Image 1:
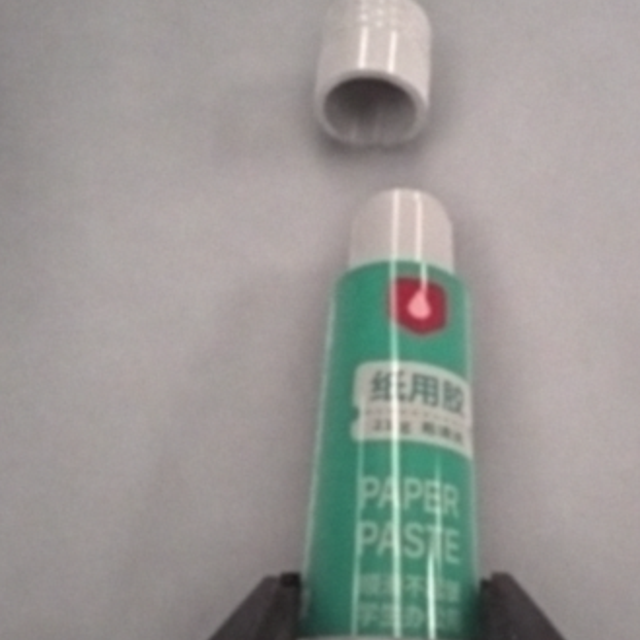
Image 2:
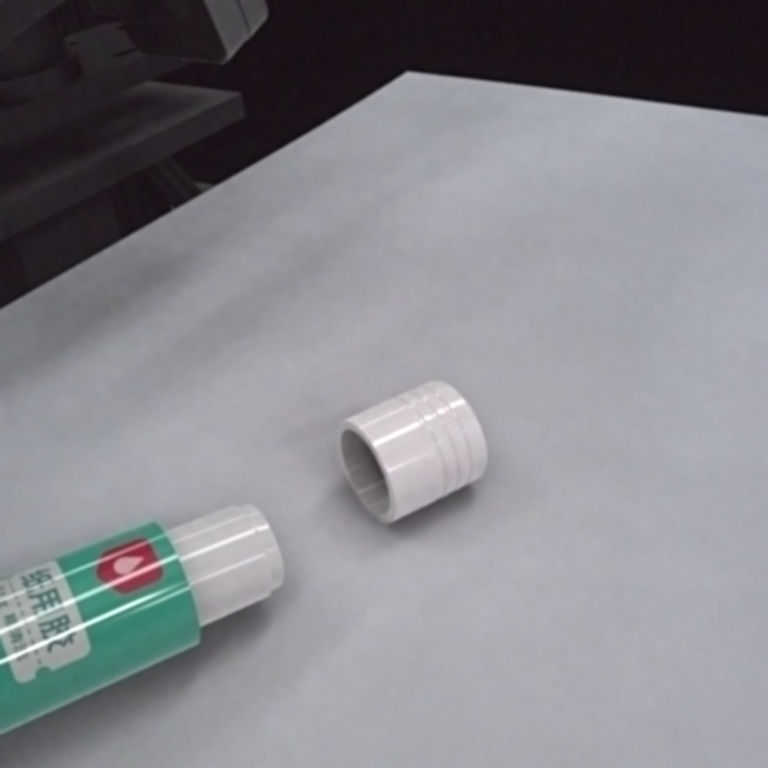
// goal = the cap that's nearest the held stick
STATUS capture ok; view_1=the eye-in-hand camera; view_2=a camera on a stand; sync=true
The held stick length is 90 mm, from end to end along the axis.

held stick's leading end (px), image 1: (402, 218)
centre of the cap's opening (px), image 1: (370, 112)
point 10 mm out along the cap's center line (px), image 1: (367, 148)
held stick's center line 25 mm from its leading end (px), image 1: (398, 327)
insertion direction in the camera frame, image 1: [0.05, -0.90, 0.44]
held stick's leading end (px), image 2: (263, 545)
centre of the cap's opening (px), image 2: (364, 472)
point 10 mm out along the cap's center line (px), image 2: (325, 490)
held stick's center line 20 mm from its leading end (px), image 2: (169, 584)
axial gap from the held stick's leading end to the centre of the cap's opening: 29 mm
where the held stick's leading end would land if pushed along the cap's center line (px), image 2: (384, 486)
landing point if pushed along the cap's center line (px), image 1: (409, 107)
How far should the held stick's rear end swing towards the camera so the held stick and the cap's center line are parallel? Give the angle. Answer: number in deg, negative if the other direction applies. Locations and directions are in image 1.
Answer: -6
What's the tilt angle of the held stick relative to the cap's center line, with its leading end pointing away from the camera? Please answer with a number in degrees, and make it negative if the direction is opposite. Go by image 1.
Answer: 6
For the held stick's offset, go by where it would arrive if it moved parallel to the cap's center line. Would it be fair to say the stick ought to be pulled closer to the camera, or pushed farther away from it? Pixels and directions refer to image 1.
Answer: pushed
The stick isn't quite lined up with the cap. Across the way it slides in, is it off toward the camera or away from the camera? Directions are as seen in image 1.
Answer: toward
